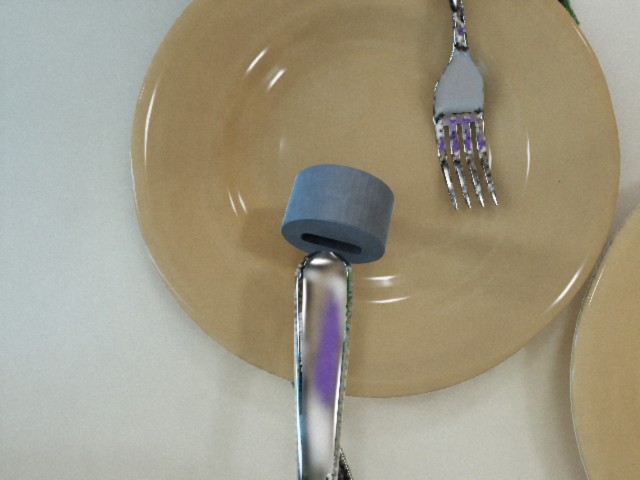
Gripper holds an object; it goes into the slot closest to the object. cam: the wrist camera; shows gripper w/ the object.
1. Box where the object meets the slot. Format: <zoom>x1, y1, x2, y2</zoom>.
<zoom>100, 100, 480, 480</zoom>
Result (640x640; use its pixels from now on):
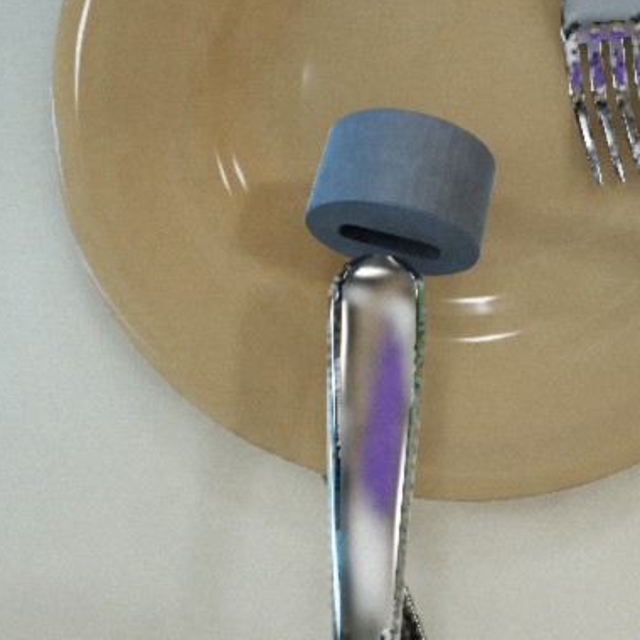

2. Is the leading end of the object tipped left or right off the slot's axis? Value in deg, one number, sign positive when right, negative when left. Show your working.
Leading end at x=380, y=257
50 mm back along its center line: x=368, y=533
If it were straight, that would be at x=313, y=526
The difference has a component of 55.9 px right
At about 5.83 px/mm, that's 55.9 / 5.83 = 9.6 mm
Its rear end leans asin(9.6 / 50) = 11° that way, so its leading end points left
=> -11

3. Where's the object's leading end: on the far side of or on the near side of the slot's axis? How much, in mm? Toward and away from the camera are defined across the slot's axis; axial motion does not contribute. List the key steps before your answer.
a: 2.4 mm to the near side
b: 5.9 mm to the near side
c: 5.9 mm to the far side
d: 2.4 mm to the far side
Leading end at x=380, y=257, slot at x=390, y=241
Gap along the axis ≈ 6.0 mm
Pushed straight in, it lands at x=386, y=230
Its miss has a component of 10.5 px to the near side
Scale that way ≈ 1.79 px/mm
Offset = 10.5 / 1.79 = 5.9 mm
=> b
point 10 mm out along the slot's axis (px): x=379, y=286
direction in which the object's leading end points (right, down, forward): [0.04, -0.95, 0.31]
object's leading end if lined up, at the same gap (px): x=383, y=268
